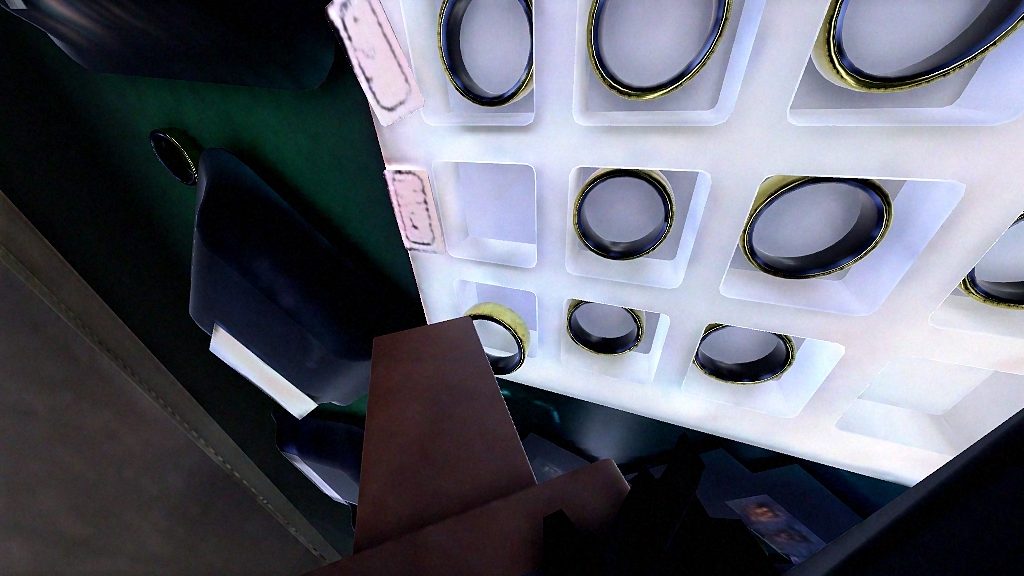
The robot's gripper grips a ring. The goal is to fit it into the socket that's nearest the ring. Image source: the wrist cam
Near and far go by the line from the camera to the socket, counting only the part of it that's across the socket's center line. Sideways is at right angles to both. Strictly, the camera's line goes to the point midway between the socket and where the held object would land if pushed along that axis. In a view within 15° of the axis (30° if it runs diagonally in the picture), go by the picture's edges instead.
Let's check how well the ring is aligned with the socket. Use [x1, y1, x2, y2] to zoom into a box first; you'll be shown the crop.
[380, 190, 570, 380]
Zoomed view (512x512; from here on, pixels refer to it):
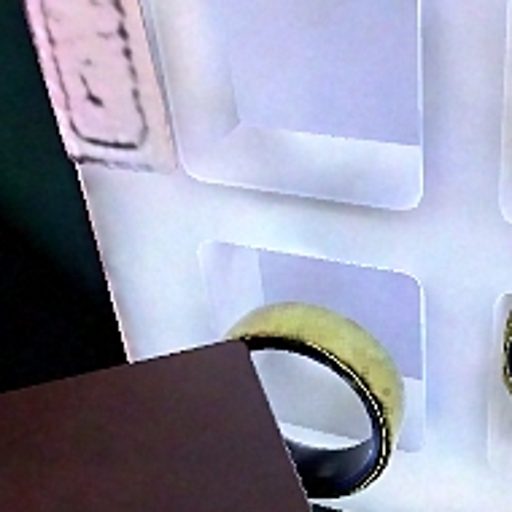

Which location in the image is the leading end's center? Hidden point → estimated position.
[312, 383]

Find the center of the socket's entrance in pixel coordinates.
[313, 350]

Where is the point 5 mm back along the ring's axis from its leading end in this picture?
[296, 410]

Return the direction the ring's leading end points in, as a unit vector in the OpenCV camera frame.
[0.30, -0.49, 0.82]

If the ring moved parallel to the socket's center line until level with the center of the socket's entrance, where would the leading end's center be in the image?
[325, 360]

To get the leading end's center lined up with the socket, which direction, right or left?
Left

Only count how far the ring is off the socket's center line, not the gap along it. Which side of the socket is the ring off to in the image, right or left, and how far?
Right, 2 mm

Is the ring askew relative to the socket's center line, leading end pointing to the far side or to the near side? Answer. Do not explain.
Far side

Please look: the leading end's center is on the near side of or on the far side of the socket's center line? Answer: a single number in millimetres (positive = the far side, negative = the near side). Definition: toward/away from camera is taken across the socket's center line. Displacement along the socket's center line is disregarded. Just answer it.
1
